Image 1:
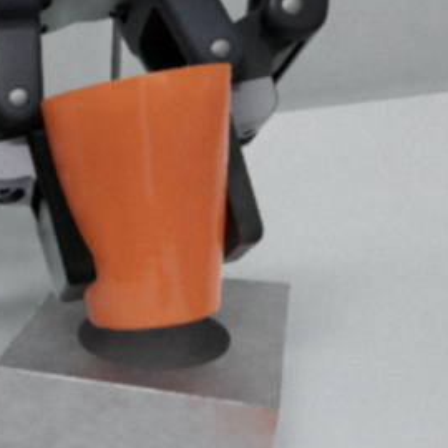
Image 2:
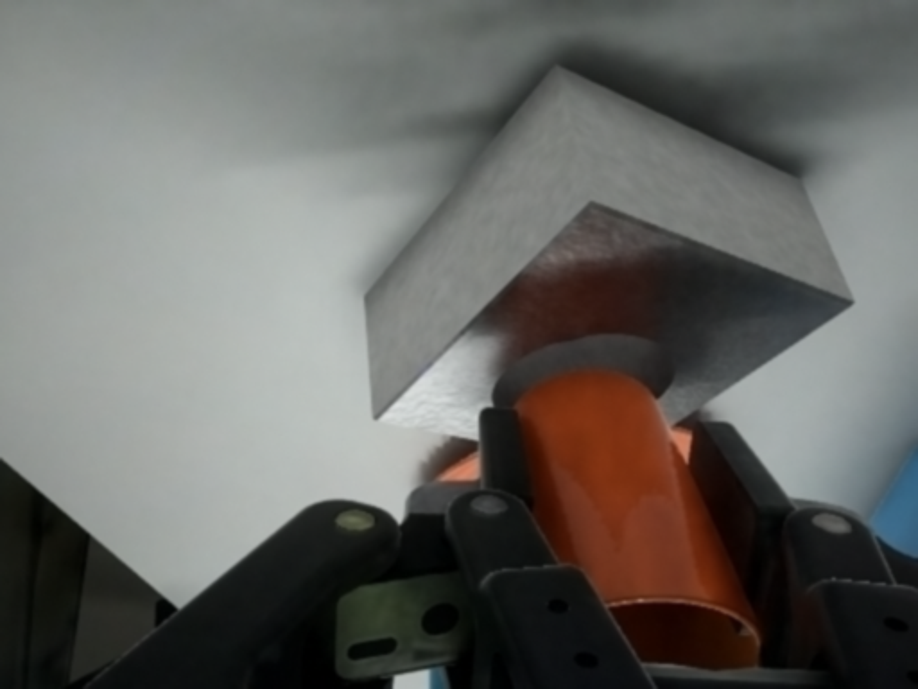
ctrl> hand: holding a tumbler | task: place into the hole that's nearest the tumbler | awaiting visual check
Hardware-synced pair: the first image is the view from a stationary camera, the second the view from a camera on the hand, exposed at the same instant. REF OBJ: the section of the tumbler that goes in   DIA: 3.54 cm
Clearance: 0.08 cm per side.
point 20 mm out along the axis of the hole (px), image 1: [158, 258]
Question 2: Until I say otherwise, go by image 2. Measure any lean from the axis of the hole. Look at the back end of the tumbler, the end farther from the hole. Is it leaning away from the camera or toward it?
Toward it
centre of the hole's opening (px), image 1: [152, 334]
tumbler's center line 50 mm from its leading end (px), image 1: [133, 97]
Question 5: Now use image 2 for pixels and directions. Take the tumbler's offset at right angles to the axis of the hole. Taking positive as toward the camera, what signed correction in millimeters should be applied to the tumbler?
+2 mm
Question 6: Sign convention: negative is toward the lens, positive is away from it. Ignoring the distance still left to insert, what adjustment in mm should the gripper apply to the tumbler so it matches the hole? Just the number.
-2
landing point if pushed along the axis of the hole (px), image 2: [575, 394]
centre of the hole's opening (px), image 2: [583, 387]
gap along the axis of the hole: 7 mm
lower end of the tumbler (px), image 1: [153, 314]
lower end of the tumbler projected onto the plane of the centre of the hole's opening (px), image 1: [151, 339]
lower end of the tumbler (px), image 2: [582, 423]
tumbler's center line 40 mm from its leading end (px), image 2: [618, 600]
